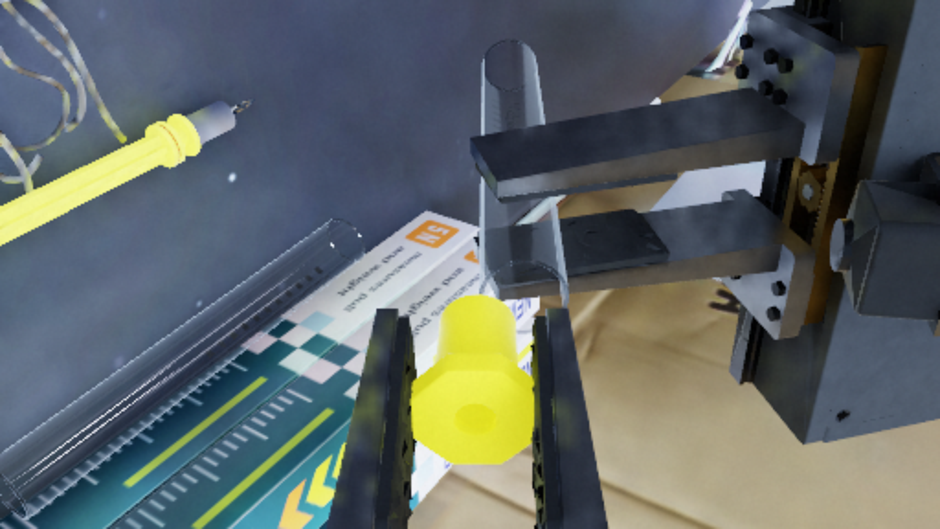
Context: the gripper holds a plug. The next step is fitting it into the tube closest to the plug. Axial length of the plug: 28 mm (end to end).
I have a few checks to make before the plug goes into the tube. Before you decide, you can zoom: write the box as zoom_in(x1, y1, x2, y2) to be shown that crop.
zoom_in(370, 200, 620, 450)
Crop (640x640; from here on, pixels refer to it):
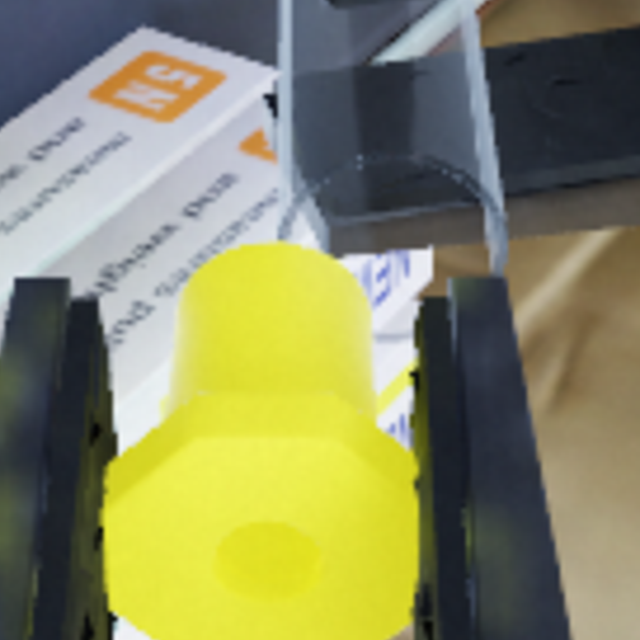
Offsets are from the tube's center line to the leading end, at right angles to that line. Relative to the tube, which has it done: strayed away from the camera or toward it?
away
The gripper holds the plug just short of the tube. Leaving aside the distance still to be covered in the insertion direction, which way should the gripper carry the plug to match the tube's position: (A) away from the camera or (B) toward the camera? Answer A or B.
B
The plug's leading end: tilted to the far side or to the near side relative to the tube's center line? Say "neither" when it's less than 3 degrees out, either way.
neither
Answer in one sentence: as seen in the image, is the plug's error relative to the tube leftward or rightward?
Its error is leftward.
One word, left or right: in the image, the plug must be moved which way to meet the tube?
right
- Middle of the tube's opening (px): (392, 251)
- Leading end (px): (273, 318)
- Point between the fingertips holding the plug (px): (263, 405)
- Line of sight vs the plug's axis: 37.6 degrees
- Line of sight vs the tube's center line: 34.6 degrees
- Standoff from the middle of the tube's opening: 3 mm
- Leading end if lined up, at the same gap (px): (394, 275)
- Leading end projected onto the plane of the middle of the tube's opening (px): (274, 294)
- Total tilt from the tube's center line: 1.4 degrees
